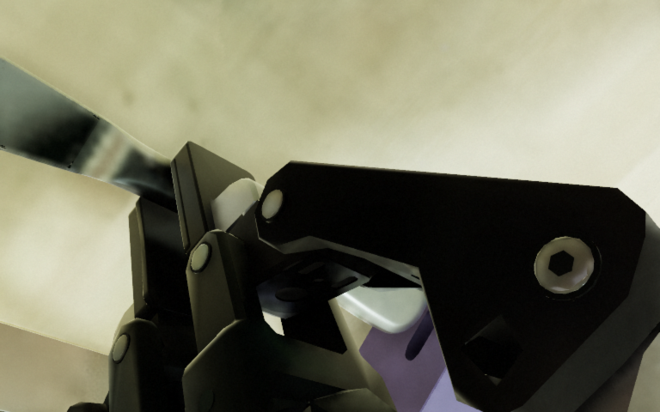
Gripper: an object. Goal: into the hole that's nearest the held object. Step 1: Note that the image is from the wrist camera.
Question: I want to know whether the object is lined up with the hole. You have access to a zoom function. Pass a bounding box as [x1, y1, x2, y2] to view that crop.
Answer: [370, 240, 510, 380]
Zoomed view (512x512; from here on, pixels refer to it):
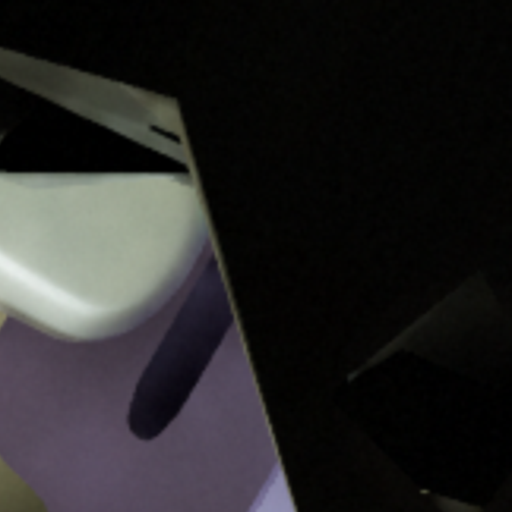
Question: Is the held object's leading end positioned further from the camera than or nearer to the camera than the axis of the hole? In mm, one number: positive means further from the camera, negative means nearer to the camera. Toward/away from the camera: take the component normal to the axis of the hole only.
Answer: -4.1
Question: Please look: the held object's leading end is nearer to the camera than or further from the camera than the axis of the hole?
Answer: nearer
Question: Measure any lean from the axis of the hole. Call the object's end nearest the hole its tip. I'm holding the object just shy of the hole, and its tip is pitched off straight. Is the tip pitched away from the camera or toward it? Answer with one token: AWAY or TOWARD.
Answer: AWAY
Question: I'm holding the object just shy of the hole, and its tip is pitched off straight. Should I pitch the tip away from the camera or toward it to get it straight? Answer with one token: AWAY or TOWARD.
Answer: TOWARD
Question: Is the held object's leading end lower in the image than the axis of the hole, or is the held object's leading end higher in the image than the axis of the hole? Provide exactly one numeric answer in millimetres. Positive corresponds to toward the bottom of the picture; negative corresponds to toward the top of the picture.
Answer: -6.0
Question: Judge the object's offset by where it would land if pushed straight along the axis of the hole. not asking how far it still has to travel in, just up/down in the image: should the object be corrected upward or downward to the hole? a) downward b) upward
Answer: a
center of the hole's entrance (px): (198, 329)
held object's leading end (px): (186, 257)
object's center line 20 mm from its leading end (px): (58, 194)
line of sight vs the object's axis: 41°
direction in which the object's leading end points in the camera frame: [0.70, 0.41, 0.58]
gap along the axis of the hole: 10.5 mm
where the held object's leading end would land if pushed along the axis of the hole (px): (250, 290)
